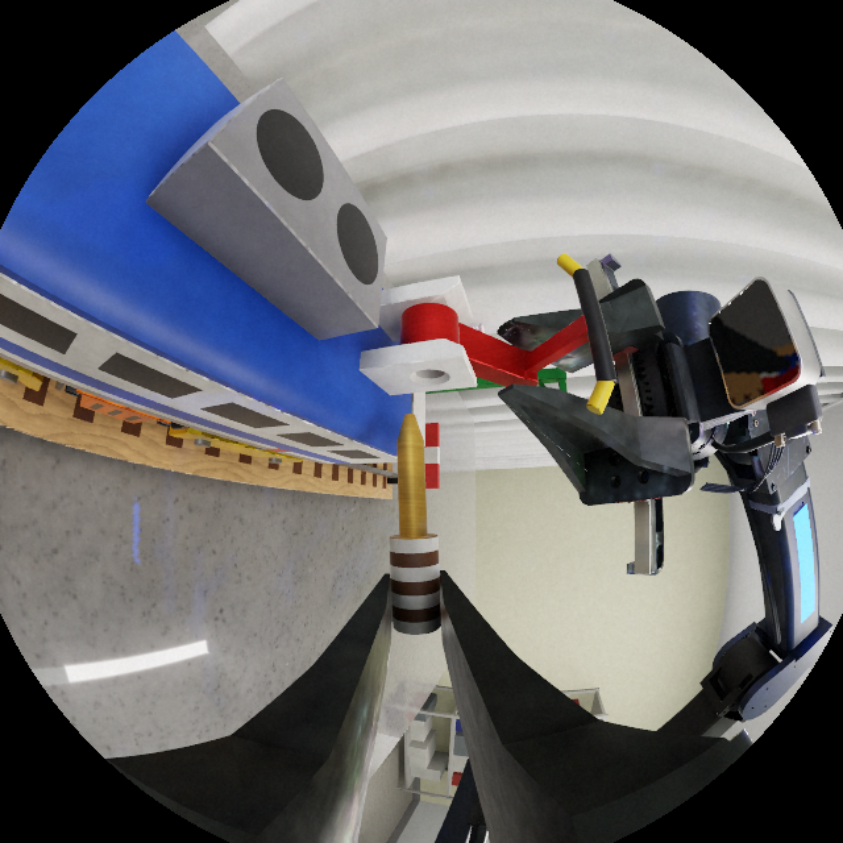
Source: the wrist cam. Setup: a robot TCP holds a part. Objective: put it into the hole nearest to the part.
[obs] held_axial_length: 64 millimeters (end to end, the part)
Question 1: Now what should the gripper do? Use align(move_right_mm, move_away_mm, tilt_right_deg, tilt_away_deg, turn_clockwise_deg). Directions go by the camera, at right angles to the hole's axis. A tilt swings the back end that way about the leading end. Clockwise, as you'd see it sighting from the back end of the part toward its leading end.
align(5.6, -7.3, -4, 0, 0)
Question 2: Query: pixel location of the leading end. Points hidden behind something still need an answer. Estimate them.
(409, 415)
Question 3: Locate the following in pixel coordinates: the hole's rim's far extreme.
(429, 383)
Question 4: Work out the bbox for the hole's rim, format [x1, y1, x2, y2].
[412, 370, 448, 383]
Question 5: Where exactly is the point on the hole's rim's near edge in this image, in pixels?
(431, 369)
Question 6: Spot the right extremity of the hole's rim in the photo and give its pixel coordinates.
(448, 377)
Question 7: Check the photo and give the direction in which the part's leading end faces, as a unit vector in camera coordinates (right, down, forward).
[-0.04, -0.97, 0.25]
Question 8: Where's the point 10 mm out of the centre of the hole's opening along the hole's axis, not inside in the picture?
(429, 410)
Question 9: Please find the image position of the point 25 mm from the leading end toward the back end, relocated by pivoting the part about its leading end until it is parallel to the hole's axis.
(406, 499)
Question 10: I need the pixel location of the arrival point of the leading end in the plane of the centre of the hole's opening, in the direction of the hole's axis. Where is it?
(411, 385)
